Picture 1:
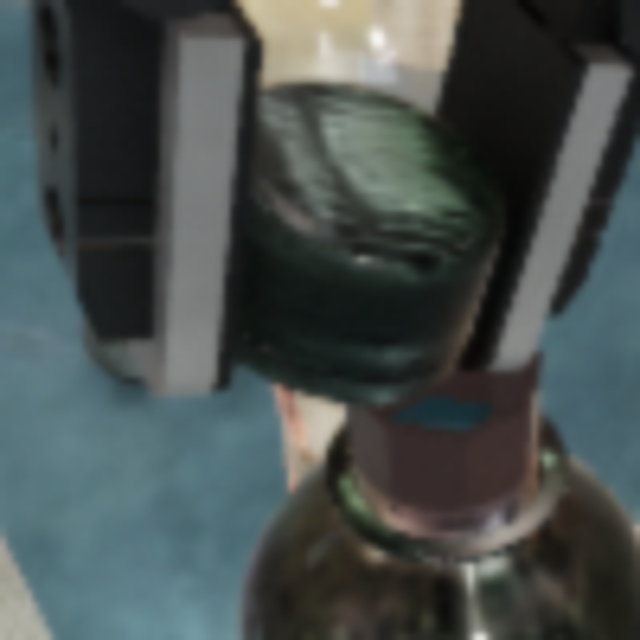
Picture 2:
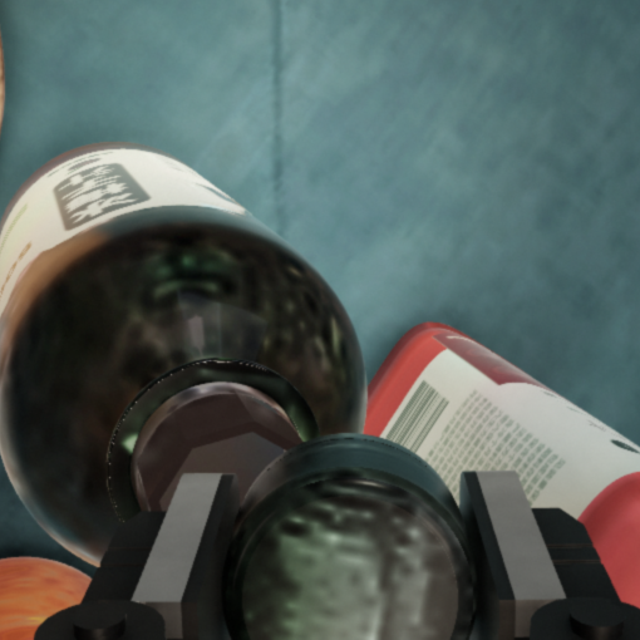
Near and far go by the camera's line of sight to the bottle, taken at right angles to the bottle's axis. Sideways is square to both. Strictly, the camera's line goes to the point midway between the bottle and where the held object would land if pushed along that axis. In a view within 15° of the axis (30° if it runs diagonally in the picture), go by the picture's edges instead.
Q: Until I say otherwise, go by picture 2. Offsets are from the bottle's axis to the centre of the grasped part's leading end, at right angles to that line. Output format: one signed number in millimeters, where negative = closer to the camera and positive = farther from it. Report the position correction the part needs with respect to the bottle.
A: -7.2
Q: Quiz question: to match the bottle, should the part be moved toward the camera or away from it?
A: Toward it
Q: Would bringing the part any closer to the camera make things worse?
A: No
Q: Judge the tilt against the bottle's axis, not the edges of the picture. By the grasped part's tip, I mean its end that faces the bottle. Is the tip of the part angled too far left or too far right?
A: Too far right
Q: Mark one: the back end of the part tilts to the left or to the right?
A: left
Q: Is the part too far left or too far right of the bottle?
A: right
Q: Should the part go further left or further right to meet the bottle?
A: left
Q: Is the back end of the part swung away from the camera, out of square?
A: No
